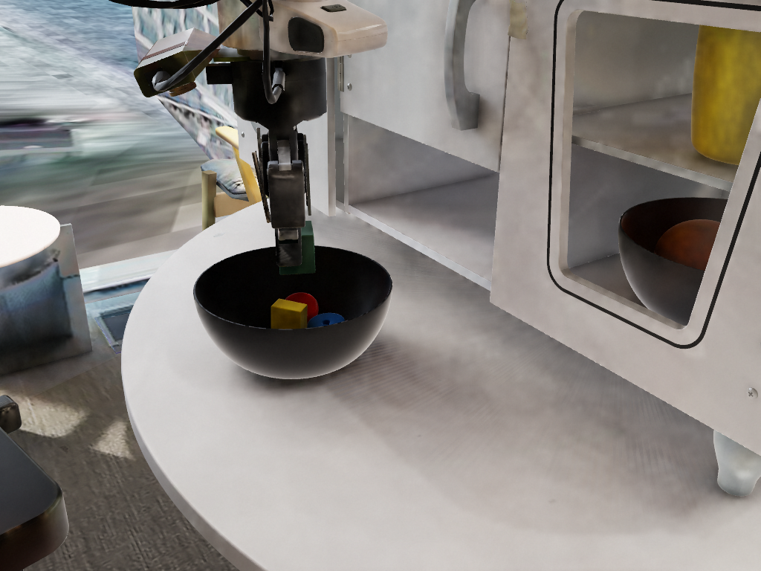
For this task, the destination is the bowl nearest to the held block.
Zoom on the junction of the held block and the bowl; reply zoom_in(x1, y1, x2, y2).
zoom_in(150, 100, 490, 440)
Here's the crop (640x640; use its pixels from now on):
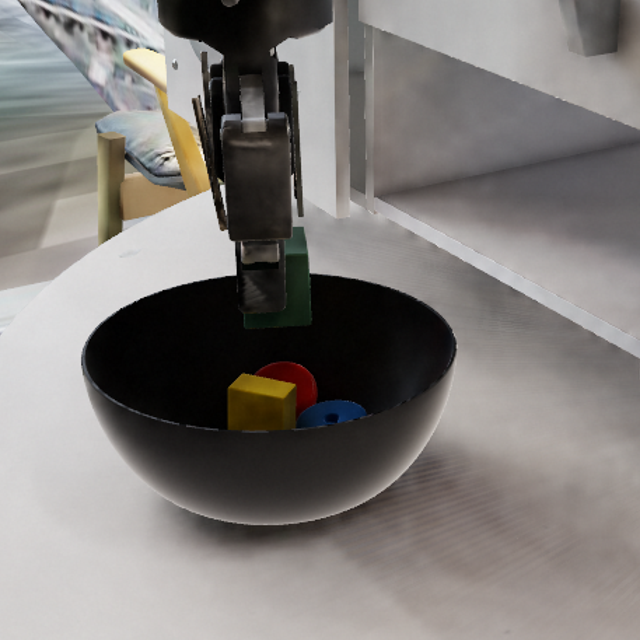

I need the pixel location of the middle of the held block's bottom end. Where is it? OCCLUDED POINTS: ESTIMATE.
(276, 311)

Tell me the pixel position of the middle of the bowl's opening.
(271, 343)

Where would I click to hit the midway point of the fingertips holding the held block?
(261, 294)

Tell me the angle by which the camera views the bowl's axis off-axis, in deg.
65°

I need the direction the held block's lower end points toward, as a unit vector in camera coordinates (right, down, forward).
[0.00, 0.91, 0.42]

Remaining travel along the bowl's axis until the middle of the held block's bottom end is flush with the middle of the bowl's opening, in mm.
6 mm

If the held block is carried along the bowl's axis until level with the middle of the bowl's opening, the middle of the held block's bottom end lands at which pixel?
(277, 323)

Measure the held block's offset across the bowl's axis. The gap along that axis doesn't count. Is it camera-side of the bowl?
No.

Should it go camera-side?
Yes.
